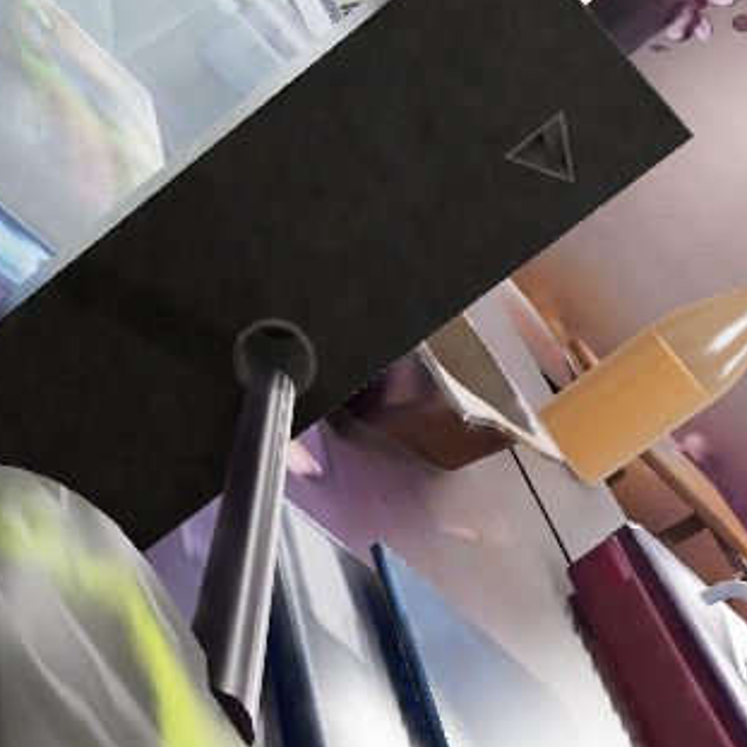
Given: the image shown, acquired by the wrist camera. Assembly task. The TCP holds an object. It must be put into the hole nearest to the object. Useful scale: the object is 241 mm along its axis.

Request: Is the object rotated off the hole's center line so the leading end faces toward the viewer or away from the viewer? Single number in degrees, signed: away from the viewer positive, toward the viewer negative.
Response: 4
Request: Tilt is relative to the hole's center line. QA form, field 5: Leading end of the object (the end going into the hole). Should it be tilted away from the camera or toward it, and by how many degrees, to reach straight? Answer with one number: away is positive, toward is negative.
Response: -4°
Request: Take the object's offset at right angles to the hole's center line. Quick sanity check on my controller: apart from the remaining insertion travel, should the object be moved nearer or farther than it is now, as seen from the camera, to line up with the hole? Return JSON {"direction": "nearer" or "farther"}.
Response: {"direction": "nearer"}
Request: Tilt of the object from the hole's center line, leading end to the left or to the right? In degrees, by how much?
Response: 0°
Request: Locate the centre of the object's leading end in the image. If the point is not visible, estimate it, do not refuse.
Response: x=270, y=391
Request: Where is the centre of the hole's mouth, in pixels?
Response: x=274, y=360
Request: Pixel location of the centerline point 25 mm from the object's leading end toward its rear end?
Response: x=263, y=453
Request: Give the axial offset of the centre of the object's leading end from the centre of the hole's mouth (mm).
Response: 1.1
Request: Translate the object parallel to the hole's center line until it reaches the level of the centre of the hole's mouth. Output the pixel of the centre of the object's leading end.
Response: x=271, y=388
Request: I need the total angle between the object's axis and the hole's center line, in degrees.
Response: 4
